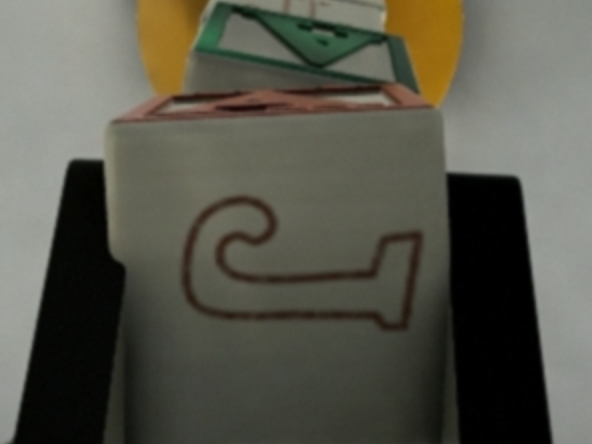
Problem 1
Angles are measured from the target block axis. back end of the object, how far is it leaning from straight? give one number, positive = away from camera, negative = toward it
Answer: -13.1°
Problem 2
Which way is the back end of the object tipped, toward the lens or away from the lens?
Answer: Toward the lens
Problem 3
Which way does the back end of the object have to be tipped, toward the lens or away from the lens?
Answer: Away from the lens
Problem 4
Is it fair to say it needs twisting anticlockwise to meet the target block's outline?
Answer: No
